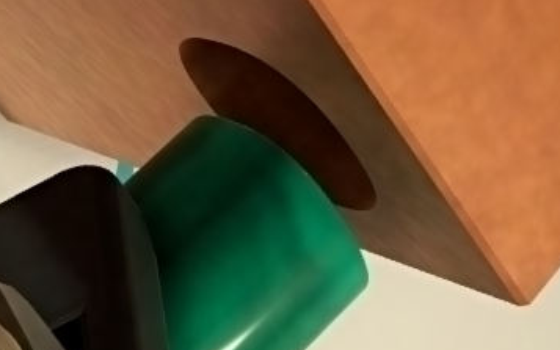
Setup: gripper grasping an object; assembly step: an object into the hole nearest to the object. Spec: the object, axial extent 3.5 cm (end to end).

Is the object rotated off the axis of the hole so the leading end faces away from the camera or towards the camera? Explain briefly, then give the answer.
Leading end at [281, 201]
10 mm back along its center line: [194, 285]
If it were straight, that would be at [201, 292]
The difference has a component of 0.8 px towards the camera
At about 2.75 px/mm, that's 0.8 / 2.75 = 0.3 mm
Its tail end leans asin(0.3 / 10) = 2° that way, so its leading end points away from the camera
=> away
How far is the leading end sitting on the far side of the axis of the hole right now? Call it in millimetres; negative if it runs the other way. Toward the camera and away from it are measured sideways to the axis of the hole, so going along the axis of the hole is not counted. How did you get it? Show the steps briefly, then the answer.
Leading end at [281, 201], hole at [275, 125]
Gap along the axis ≈ 3.9 mm
Pushed straight in, it lands at [311, 166]
Its miss has a component of 6.8 px away from the camera
Scale that way ≈ 3.9 px/mm
Offset = 6.8 / 3.9 = 1.7 mm
=> 1.7
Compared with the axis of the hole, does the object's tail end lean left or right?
left
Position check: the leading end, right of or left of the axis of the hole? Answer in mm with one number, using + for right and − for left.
4.4
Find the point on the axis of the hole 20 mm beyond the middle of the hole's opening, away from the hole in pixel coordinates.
[111, 309]
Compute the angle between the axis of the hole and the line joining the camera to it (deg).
72
